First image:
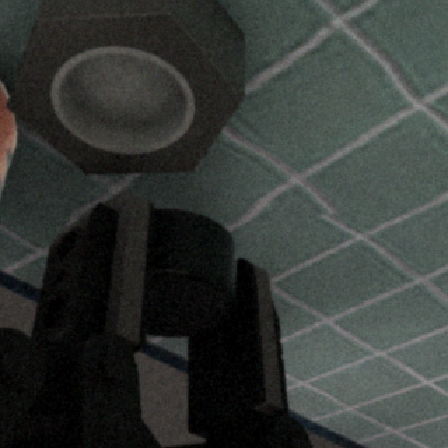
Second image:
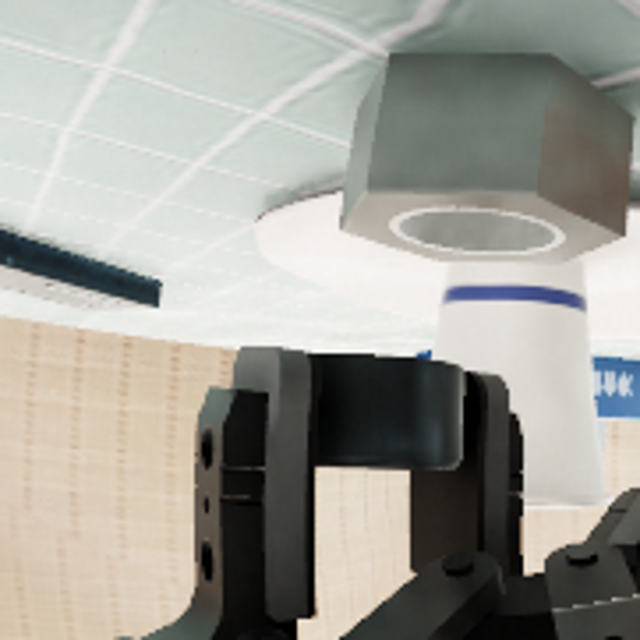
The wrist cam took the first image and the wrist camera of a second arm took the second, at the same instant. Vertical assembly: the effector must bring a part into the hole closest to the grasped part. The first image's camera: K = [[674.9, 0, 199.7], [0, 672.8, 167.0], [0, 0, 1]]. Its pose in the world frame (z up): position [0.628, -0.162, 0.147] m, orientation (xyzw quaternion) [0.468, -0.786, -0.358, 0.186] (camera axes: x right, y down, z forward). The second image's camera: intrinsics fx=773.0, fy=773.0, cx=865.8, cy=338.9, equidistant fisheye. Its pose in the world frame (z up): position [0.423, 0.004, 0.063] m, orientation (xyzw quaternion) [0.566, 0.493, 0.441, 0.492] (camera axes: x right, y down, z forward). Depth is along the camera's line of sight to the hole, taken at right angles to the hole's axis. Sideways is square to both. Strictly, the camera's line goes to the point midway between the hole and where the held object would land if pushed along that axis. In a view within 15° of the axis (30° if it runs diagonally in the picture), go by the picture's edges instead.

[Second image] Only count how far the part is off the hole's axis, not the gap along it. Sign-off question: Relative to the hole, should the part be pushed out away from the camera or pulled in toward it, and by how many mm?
Out away from the camera, 18.4 mm
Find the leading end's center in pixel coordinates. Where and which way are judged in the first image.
[172, 247]
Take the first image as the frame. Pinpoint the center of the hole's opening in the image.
[123, 104]
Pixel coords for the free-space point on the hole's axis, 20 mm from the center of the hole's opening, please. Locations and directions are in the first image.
[112, 164]
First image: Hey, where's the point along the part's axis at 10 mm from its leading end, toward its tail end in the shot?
[169, 283]
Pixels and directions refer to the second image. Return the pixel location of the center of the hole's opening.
[476, 233]
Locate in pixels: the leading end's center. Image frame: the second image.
[374, 363]
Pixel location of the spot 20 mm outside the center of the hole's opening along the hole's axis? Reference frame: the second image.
[469, 337]
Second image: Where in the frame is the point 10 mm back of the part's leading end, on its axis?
[373, 425]
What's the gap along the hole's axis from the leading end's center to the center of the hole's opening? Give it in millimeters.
27.3 mm
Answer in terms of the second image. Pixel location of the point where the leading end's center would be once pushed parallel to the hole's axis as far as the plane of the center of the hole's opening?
[389, 198]
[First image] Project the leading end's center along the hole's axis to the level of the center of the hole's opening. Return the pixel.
[179, 164]
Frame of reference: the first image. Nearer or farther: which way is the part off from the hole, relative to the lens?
Farther
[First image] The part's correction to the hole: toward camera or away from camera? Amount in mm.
Toward camera, 19.0 mm.
